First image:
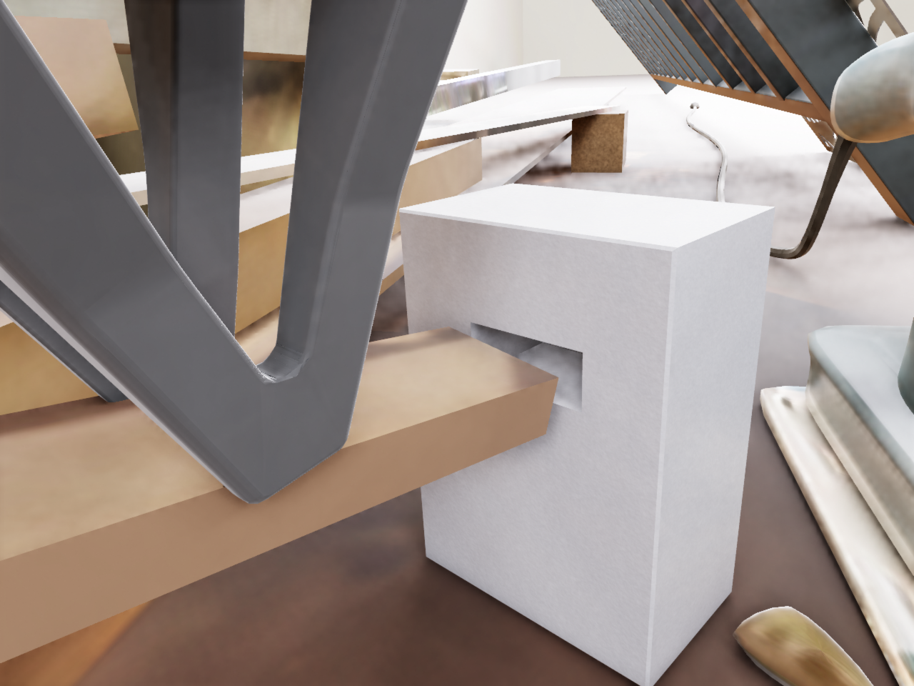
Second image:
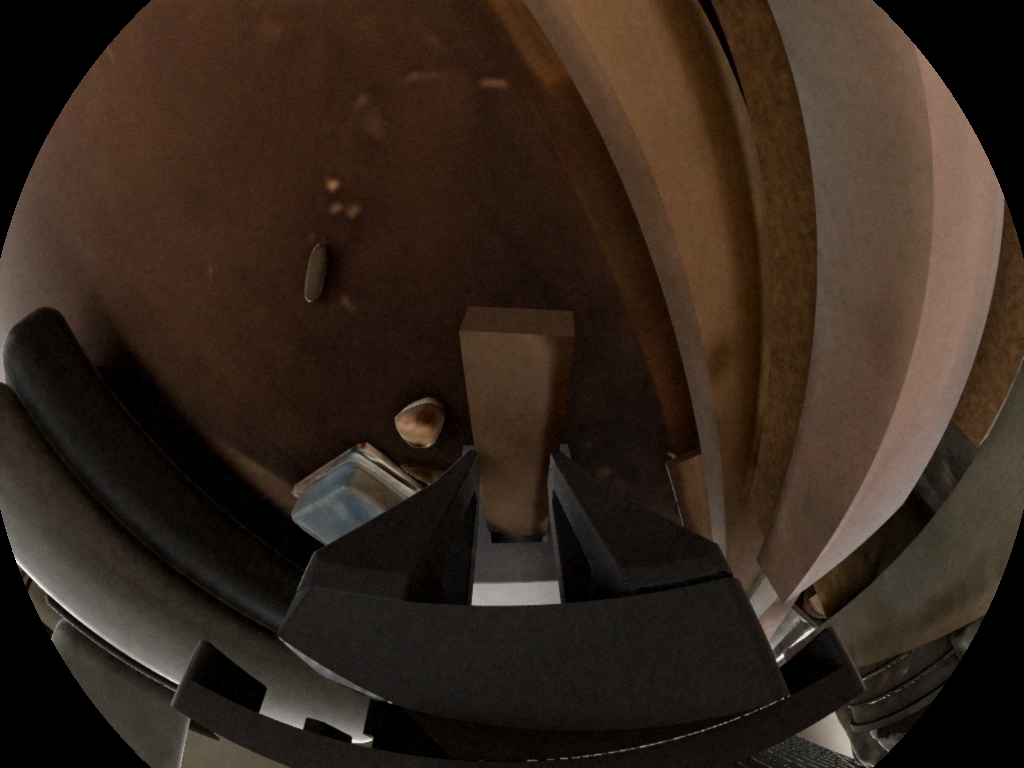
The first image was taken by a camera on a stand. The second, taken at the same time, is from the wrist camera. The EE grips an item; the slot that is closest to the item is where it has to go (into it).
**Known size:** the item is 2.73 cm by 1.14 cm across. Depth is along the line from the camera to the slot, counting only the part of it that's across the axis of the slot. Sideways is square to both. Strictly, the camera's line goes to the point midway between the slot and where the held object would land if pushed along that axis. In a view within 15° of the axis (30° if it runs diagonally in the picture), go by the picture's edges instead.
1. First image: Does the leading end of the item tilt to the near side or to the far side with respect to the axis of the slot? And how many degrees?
far side, 6°

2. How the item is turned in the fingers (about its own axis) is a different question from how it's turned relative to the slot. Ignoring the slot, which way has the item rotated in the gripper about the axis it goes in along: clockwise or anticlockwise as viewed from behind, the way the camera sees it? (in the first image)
clockwise

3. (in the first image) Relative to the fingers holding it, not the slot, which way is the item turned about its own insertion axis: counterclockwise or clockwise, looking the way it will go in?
Clockwise

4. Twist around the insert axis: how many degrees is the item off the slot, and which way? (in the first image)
8°, clockwise

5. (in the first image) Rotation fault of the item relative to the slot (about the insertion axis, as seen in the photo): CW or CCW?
CW

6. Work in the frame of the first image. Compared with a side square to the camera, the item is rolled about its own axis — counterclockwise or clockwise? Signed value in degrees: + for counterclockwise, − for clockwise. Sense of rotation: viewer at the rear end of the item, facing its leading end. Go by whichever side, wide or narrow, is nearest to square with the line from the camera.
-35

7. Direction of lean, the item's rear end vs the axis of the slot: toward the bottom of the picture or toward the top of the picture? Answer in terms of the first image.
up

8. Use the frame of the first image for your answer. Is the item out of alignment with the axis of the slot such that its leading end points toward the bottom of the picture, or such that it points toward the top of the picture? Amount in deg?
down, 6°
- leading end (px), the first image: (495, 377)
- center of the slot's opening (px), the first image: (523, 365)
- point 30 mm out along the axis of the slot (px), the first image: (413, 419)
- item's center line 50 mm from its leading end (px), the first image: (270, 444)
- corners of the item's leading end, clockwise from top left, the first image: (448, 326), (558, 377), (545, 434), (440, 378)
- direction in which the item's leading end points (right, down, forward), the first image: [0.67, -0.15, 0.72]
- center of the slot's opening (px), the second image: (518, 532)
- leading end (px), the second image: (517, 523)
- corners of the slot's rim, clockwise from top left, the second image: (489, 522), (545, 521), (547, 541), (489, 543)
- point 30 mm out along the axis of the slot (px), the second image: (519, 496)
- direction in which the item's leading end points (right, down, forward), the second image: [0.01, 0.73, 0.68]
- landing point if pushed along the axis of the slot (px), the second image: (517, 533)
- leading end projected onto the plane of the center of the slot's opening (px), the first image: (524, 363)
